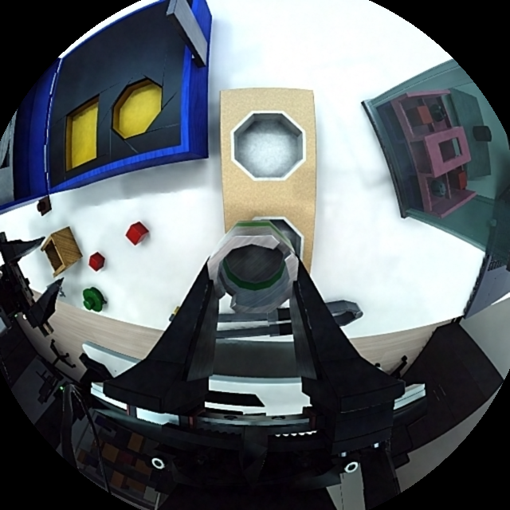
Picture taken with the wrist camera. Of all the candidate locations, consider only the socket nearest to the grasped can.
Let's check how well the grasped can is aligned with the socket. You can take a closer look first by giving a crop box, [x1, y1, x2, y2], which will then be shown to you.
[170, 150, 350, 330]
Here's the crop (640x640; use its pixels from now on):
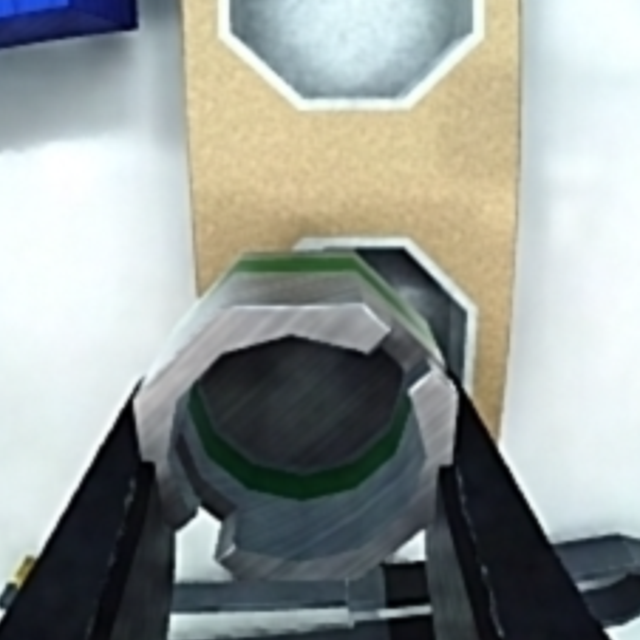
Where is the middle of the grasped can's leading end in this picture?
(301, 370)
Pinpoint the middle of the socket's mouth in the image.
(355, 356)
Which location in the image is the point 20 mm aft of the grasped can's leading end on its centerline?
(297, 424)
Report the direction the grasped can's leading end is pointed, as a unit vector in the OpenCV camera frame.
[0.02, -0.39, 0.92]
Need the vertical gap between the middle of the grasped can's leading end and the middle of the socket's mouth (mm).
18.0
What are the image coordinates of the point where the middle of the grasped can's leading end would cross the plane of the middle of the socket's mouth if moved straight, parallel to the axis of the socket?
(304, 334)
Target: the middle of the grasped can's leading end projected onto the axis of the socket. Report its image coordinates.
(359, 394)
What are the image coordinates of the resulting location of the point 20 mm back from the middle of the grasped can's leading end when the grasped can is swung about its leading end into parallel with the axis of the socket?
(296, 423)
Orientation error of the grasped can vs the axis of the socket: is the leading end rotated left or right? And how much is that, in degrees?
0°
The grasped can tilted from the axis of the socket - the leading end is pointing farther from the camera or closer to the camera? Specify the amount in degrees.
0°
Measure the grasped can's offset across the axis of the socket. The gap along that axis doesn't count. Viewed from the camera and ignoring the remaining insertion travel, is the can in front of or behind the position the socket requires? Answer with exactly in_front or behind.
in_front
